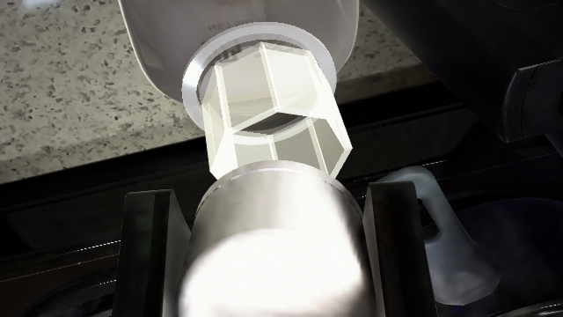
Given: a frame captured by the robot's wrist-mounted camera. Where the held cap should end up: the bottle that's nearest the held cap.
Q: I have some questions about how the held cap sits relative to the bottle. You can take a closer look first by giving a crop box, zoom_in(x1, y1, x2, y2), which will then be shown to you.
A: zoom_in(140, 17, 440, 317)
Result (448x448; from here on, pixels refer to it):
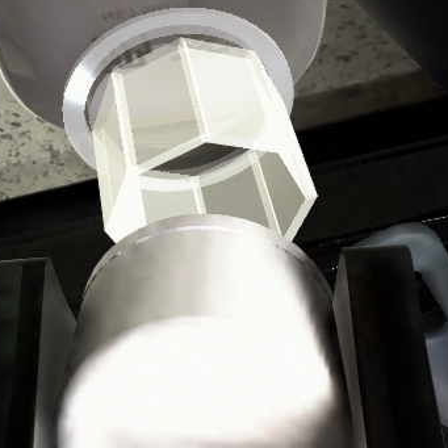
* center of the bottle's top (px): (213, 214)
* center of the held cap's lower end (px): (209, 325)
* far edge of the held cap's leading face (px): (227, 426)
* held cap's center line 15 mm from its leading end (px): (205, 402)
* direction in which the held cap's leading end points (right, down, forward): [0.02, -0.44, 0.90]
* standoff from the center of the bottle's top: 9.8 mm
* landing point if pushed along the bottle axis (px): (195, 264)
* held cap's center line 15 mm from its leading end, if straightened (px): (233, 432)
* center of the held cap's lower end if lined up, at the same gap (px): (229, 275)
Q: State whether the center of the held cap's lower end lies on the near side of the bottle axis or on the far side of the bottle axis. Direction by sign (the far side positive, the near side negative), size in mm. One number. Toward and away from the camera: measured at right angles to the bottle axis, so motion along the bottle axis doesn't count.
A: 8.6
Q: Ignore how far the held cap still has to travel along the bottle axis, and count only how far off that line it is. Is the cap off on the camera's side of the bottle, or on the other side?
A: the other side
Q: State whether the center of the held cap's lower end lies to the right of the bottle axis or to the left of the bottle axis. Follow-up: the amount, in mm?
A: 3.7 mm left
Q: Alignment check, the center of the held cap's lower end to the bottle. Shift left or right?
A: right
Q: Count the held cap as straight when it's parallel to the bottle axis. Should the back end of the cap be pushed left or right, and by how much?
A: Right, 8°
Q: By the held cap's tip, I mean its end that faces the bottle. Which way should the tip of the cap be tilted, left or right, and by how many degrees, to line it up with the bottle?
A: Left, 8 degrees
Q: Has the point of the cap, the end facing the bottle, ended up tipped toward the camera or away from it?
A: Away from it
